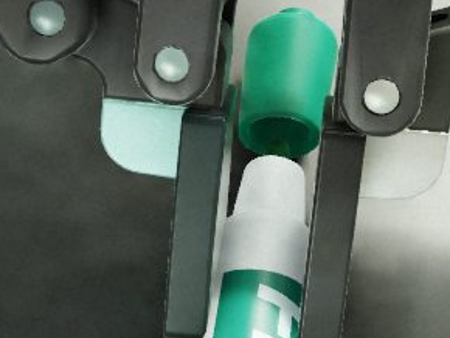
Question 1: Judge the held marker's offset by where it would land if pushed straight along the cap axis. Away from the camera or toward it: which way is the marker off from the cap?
toward

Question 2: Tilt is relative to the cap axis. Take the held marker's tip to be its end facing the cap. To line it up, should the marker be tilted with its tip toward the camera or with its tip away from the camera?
Tilt it 5° with its tip toward the camera.

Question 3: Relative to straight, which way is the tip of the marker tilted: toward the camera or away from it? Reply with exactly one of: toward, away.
away

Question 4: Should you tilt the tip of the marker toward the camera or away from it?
toward
